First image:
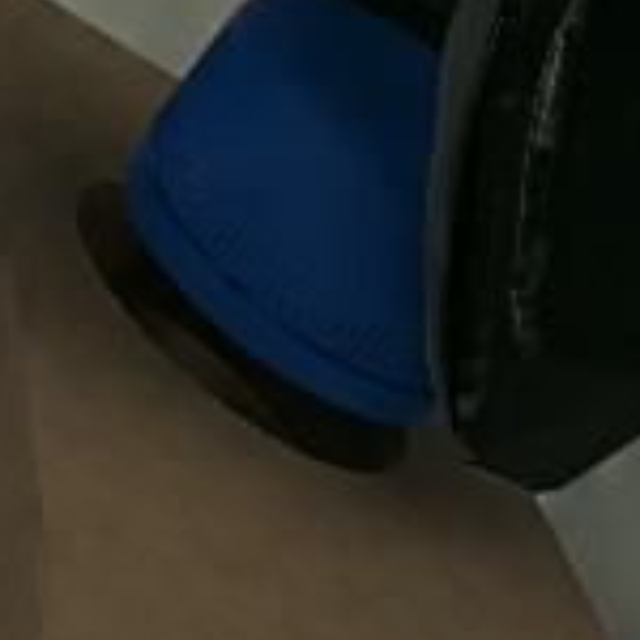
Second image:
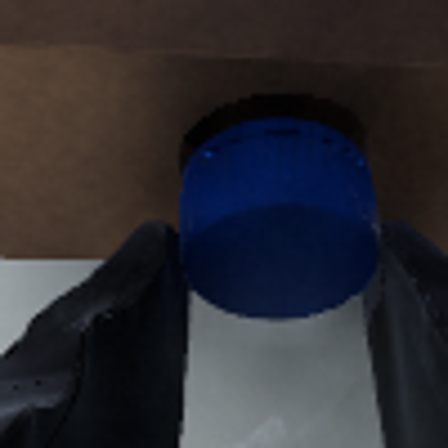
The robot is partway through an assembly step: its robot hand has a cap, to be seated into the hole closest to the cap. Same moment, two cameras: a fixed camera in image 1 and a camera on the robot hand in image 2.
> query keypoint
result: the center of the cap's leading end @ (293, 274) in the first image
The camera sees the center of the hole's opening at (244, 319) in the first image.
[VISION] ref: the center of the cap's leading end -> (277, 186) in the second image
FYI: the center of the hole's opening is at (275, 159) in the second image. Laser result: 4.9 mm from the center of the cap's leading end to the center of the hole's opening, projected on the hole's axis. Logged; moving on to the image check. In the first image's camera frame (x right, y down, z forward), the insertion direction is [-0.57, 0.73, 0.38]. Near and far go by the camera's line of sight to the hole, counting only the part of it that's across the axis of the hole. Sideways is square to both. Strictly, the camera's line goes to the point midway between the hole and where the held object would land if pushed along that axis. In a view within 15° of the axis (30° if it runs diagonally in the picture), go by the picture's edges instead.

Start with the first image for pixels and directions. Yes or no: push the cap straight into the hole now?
No. Swing the cap's rear end 5 degrees away from the camera, pivoting on its leading end. Then guide it straight in.
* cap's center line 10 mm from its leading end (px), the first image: (378, 170)
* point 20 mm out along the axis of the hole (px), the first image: (425, 110)
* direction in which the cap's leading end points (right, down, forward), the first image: [-0.52, 0.72, 0.46]
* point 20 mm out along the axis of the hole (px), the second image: (287, 267)
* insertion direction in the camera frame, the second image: [-0.11, -0.79, 0.61]
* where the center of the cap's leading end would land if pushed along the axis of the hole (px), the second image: (275, 161)
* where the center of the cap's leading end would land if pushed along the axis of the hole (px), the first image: (250, 323)
